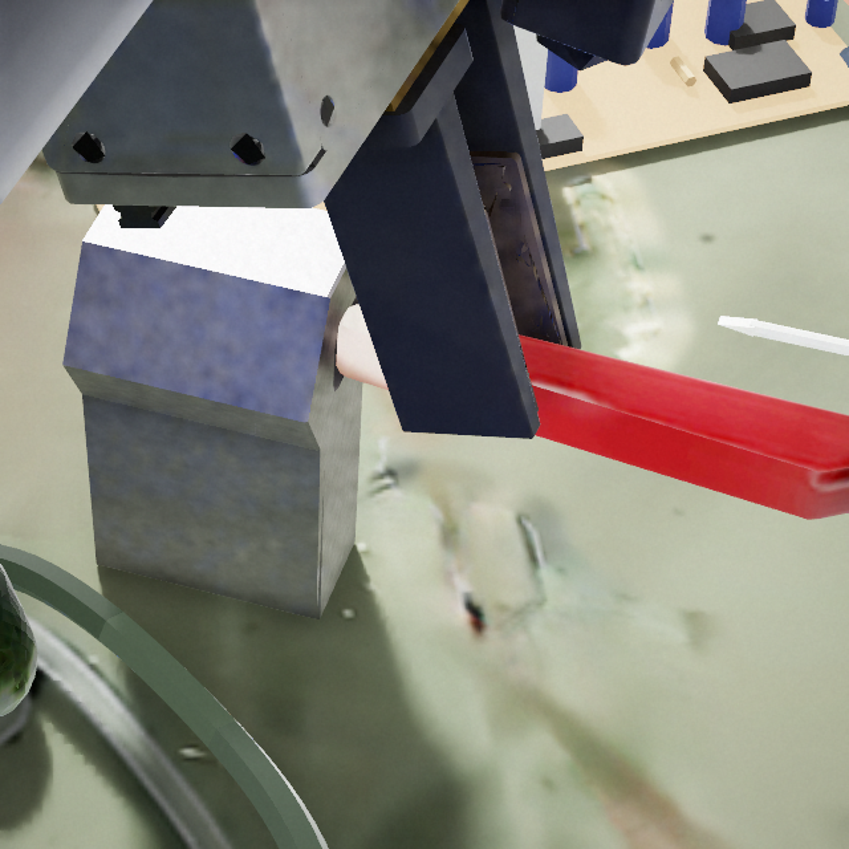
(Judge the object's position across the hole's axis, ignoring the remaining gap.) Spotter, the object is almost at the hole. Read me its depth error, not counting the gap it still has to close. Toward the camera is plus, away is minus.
+9.0 mm
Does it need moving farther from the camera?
Yes.
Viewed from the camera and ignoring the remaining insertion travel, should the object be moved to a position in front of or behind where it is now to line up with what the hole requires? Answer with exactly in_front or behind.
behind
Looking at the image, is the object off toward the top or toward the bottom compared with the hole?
It's off toward the top of the image.
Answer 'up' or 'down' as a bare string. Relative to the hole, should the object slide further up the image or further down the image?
down
